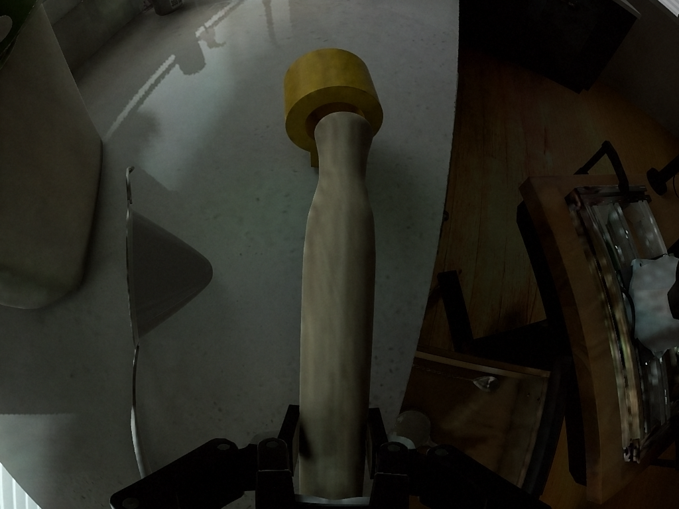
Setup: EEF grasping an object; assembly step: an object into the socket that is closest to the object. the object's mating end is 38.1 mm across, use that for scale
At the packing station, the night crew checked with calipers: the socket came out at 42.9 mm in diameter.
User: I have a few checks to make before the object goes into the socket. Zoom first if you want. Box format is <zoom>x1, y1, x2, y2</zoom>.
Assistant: <zoom>190, 30, 510, 350</zoom>
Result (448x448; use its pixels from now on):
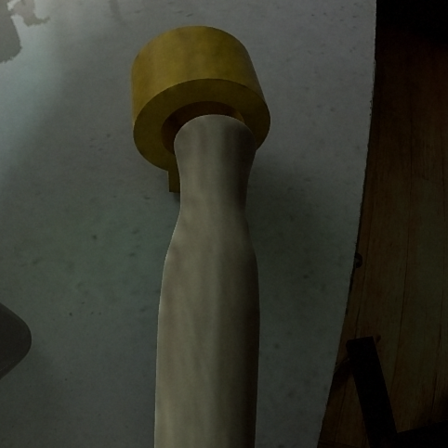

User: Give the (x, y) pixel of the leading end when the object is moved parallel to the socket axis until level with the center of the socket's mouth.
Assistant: [211, 117]

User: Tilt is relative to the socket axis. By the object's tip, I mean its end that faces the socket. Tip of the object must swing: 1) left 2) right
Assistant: 1

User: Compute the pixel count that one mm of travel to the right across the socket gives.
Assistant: 2.0

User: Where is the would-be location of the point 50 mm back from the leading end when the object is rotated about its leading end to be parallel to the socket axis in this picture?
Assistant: [233, 223]

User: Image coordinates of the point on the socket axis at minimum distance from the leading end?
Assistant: [206, 151]

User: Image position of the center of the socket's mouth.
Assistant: [202, 132]

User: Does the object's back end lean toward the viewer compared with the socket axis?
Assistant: No

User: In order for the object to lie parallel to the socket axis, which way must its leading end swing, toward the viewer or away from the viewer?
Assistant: Away

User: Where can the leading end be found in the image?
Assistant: [215, 136]

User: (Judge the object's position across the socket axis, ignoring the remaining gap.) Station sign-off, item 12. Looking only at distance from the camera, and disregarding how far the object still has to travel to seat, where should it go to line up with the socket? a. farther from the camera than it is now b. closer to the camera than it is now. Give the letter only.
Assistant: a
